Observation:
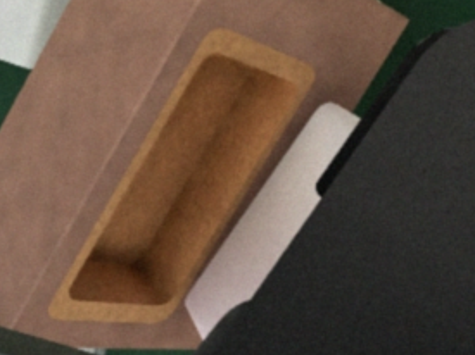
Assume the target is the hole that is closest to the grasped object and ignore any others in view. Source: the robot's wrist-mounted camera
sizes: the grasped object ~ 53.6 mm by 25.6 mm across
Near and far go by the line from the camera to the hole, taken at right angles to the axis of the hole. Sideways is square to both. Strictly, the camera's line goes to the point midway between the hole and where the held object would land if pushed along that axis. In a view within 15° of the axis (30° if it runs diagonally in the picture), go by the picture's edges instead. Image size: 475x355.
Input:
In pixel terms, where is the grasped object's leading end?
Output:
(295, 224)
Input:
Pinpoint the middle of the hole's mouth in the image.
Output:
(186, 189)
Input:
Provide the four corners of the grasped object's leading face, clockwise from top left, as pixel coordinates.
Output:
(324, 96), (407, 145), (270, 336), (178, 306)
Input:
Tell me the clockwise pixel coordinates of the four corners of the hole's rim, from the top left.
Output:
(208, 48), (302, 86), (168, 306), (62, 299)
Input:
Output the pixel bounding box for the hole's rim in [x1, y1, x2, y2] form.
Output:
[62, 48, 302, 306]
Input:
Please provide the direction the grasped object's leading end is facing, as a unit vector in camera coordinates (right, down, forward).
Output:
[-0.45, -0.44, 0.78]
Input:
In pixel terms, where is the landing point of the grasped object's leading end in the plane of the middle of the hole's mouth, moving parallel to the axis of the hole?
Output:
(281, 210)
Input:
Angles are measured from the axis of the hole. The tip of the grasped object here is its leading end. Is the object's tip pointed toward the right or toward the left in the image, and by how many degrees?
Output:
Toward the right, 6°
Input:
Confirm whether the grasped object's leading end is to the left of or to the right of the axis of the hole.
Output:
Right
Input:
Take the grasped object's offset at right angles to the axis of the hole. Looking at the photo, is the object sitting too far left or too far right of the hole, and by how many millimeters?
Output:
Too far right, 10.5 mm
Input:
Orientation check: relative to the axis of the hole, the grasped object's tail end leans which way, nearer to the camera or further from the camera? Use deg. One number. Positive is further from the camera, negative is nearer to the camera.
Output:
-15
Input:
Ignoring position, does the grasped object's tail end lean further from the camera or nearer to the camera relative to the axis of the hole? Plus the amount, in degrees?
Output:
Nearer, 15°
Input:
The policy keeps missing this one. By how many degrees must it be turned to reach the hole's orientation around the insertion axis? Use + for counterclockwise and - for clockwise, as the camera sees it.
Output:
4°
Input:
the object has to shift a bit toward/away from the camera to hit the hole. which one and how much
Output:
toward, 26.5 mm
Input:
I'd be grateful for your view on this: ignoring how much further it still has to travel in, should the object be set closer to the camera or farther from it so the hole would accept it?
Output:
closer
